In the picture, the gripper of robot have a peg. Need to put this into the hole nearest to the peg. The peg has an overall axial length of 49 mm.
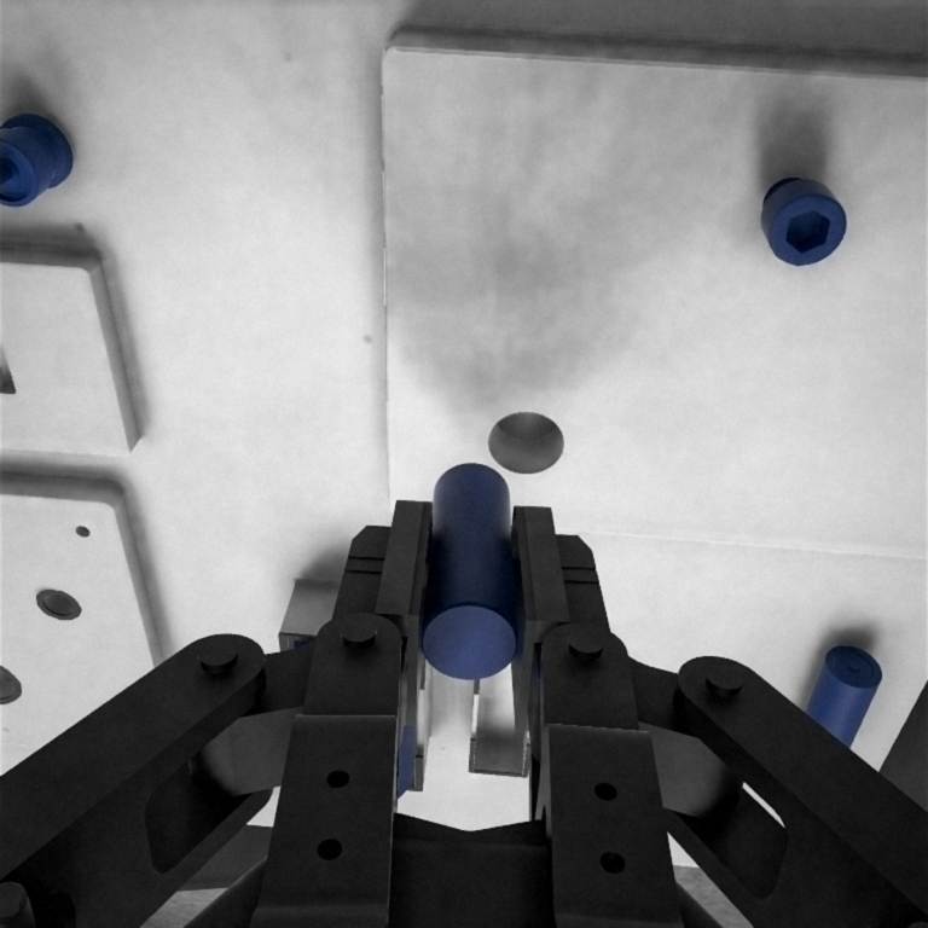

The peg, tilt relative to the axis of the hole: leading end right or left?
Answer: left

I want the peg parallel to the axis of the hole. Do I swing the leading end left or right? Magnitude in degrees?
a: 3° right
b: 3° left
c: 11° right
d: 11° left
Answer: a

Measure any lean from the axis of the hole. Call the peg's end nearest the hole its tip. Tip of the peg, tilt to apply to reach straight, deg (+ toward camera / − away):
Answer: 9°

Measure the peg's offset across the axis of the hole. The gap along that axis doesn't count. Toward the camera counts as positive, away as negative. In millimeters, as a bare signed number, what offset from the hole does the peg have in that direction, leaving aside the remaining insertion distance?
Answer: -3

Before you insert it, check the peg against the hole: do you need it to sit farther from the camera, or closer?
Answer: Closer
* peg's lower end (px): (471, 495)
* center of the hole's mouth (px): (526, 443)
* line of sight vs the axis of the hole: 35°
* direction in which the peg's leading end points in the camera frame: [0.01, -0.46, 0.89]
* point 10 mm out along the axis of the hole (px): (525, 470)
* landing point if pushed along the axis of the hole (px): (476, 450)
